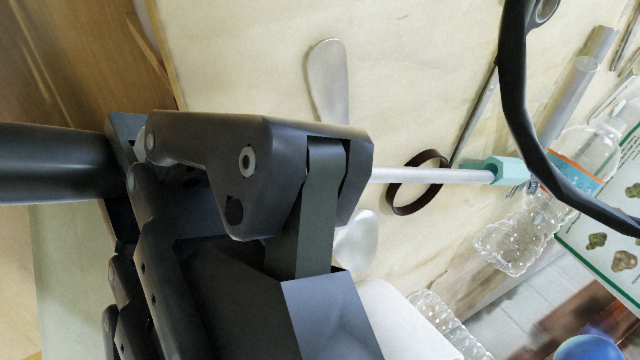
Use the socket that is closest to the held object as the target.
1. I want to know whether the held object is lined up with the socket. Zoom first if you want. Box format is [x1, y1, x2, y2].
[440, 130, 540, 230]
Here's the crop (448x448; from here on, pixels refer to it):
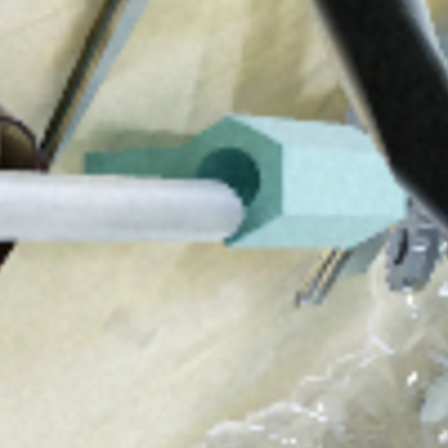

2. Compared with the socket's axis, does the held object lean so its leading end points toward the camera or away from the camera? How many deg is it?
toward, 1°

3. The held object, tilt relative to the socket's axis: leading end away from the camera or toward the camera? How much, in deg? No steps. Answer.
toward, 1°

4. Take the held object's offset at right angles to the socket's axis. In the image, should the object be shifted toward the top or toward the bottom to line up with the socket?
Toward the top

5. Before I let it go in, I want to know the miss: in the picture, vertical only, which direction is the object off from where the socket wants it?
Down
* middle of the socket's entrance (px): (227, 180)
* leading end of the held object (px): (220, 211)
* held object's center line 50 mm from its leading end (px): (59, 207)
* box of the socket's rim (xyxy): [195, 146, 260, 214]
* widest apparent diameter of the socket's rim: 68 px
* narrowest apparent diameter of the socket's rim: 64 px
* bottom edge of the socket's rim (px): (225, 214)
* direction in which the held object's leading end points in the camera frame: [0.78, 0.01, 0.63]
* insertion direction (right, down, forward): [0.77, 0.01, 0.64]
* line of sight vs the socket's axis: 27°
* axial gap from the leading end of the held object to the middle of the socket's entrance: 2 mm
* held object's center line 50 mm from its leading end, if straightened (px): (63, 207)
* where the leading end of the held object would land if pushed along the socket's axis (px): (226, 211)
